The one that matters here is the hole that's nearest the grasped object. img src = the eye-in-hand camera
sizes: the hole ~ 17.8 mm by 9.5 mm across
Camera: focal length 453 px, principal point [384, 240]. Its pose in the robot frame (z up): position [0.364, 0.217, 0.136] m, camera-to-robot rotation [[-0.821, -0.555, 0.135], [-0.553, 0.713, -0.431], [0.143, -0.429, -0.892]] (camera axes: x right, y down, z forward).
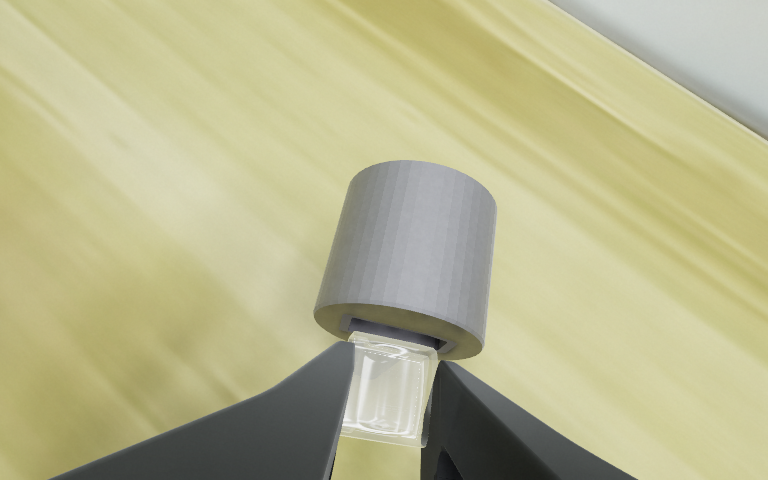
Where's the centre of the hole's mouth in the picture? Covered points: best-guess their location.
[396, 335]
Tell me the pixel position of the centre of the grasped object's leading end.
[393, 341]
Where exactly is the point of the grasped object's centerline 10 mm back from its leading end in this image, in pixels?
[385, 399]
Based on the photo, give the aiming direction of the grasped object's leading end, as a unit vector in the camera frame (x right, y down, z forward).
[0.14, -0.89, 0.43]
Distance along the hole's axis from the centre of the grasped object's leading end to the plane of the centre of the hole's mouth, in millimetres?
1.7 mm
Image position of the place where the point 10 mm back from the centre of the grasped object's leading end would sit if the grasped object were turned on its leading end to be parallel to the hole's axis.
[382, 398]
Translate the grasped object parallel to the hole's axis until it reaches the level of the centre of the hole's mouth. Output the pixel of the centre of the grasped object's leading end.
[394, 332]
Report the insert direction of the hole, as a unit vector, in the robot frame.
[0.39, -0.92, 0.00]
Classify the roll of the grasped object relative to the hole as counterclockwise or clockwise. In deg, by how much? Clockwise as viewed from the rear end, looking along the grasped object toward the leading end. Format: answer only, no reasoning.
5° clockwise
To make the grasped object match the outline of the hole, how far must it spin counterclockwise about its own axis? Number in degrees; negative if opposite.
5
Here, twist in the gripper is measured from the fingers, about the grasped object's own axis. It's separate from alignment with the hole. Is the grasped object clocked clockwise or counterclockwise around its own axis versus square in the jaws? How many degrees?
6° clockwise
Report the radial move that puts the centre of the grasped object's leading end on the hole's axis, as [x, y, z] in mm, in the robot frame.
[-0.5, -0.2, -1.5]
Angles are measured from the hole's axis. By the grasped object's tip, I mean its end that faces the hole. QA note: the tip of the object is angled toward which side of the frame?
Left
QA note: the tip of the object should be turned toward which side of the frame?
Right
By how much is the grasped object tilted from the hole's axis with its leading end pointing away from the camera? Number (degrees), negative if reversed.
-2
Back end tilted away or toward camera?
away
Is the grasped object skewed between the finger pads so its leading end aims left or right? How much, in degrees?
1° left
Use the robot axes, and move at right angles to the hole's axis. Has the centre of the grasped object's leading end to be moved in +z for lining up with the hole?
no
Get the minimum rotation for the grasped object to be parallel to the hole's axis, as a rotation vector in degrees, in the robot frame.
[1, 0, -3]
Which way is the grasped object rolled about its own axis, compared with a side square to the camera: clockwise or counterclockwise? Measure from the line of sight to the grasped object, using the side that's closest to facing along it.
clockwise
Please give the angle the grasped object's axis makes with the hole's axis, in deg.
3
